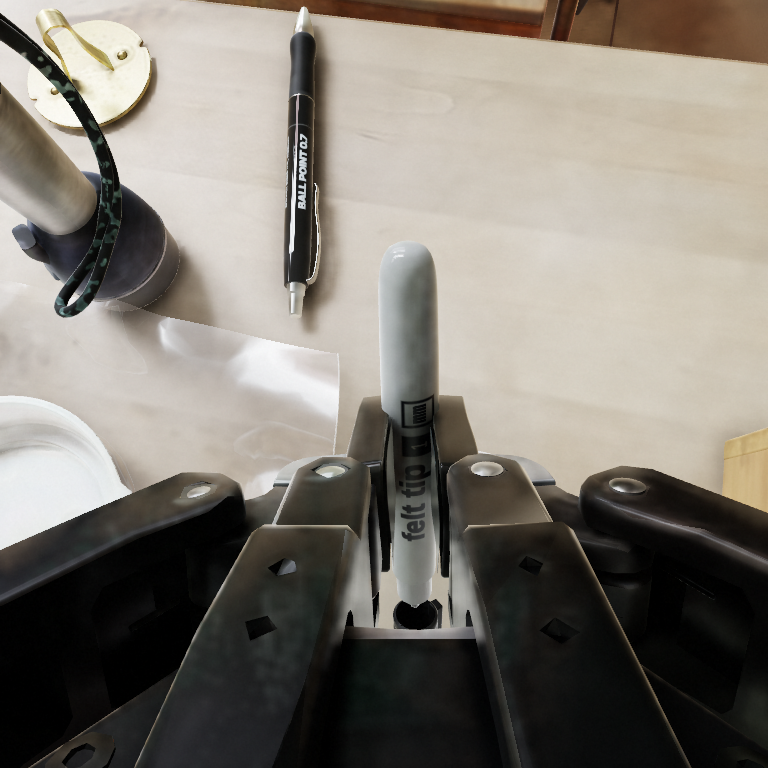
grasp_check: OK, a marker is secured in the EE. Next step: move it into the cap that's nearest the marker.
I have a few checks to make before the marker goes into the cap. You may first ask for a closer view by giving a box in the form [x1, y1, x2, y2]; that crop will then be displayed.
[340, 490, 520, 670]
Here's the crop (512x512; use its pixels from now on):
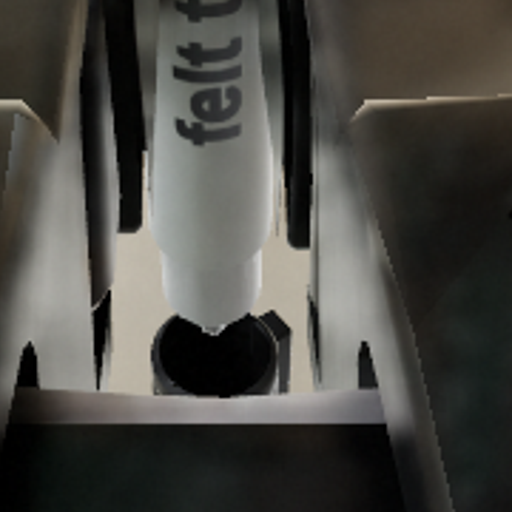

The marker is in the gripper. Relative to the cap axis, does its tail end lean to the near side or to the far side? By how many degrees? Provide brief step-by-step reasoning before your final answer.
If it were straight, the marker would be seen about 40° from end-on
It's seen about 33° from end-on
Its tail end leans 40 - 33 = 7° to the near side, so its leading end points to the far side
So: 7° to the near side

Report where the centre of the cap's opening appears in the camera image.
(214, 350)

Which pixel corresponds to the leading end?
(212, 327)

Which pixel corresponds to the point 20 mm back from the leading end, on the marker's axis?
(209, 196)

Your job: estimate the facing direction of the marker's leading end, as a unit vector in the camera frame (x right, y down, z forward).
[0.04, 0.80, 0.59]

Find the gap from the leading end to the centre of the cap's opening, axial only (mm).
3.2

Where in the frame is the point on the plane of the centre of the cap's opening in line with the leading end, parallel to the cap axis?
(212, 350)
